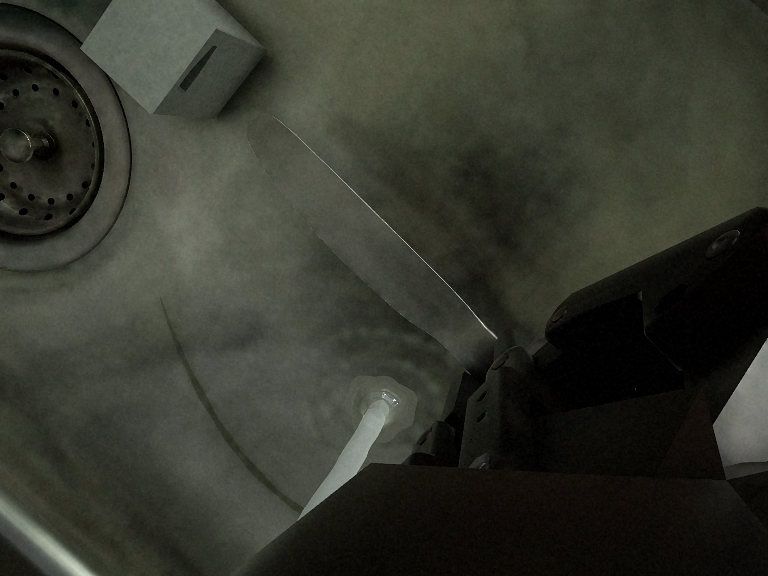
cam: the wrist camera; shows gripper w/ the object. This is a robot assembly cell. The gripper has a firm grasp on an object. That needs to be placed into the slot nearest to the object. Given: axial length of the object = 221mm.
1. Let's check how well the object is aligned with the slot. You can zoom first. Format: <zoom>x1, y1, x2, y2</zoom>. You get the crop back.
<zoom>120, 0, 350, 230</zoom>
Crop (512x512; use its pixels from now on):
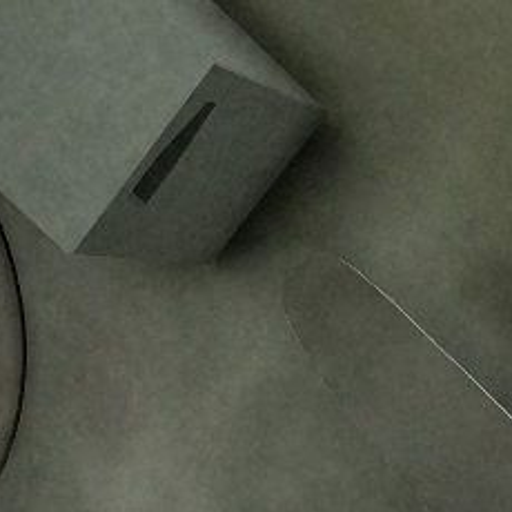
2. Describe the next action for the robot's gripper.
Tilt the object's rear end 11 deg farther from the camera, pivoting on its leading end. Move the object 2.3 mm farther from the camera. Then guide it straight in.
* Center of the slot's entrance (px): [171, 155]
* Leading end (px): [290, 269]
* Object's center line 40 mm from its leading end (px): [477, 456]
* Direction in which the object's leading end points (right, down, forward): [-0.70, -0.71, 0.11]
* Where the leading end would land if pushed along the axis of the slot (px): [165, 151]
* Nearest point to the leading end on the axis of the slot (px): [293, 271]
